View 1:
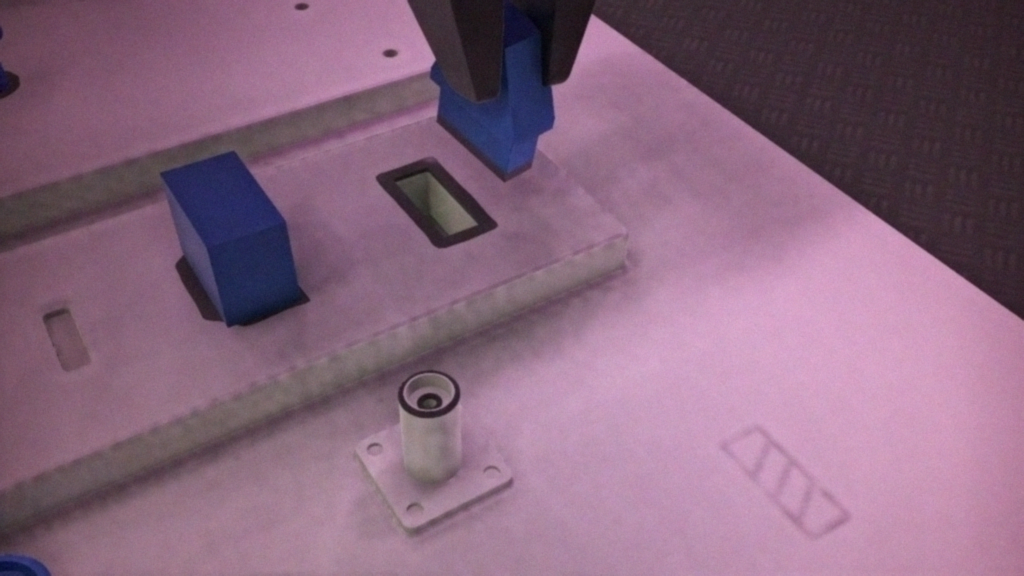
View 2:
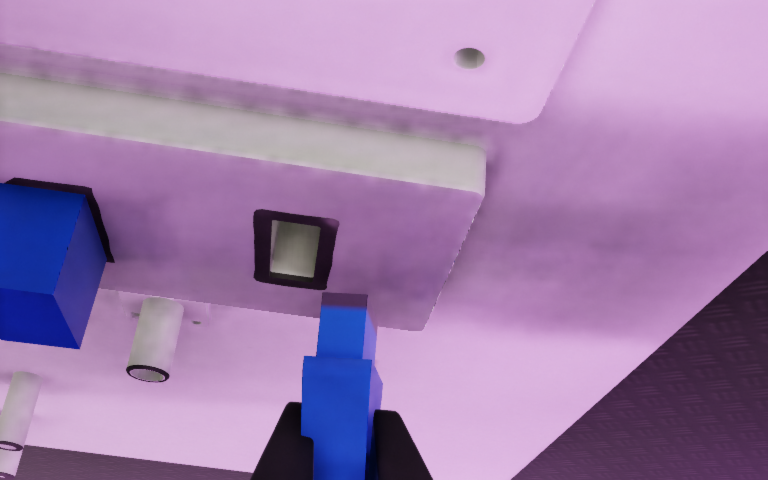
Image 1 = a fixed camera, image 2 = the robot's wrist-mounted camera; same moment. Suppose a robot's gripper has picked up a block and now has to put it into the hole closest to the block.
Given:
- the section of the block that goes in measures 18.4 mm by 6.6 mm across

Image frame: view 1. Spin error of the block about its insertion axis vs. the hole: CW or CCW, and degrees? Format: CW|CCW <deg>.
CCW 11.0
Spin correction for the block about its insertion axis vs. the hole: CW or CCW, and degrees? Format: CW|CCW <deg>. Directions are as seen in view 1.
CW 11.0
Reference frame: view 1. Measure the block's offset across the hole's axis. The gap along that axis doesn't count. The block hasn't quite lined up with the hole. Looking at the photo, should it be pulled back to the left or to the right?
It should be pulled back to the left.
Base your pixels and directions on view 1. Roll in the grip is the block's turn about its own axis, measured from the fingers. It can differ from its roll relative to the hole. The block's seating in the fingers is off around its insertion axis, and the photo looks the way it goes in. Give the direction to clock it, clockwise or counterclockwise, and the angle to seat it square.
clockwise, 13.8°
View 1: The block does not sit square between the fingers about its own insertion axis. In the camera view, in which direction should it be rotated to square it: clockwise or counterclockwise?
Clockwise
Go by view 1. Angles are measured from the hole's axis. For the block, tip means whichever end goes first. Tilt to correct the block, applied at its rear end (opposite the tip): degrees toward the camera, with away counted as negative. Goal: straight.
-8.4°
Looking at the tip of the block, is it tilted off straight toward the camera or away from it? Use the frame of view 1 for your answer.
Away
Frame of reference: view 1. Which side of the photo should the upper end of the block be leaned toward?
The left.
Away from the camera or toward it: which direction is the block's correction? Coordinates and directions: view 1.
Toward the camera.
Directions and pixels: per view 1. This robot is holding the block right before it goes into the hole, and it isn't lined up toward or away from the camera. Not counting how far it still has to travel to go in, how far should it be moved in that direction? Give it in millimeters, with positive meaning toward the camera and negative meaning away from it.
+5.3 mm
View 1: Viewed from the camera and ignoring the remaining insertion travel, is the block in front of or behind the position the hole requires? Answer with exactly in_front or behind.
behind
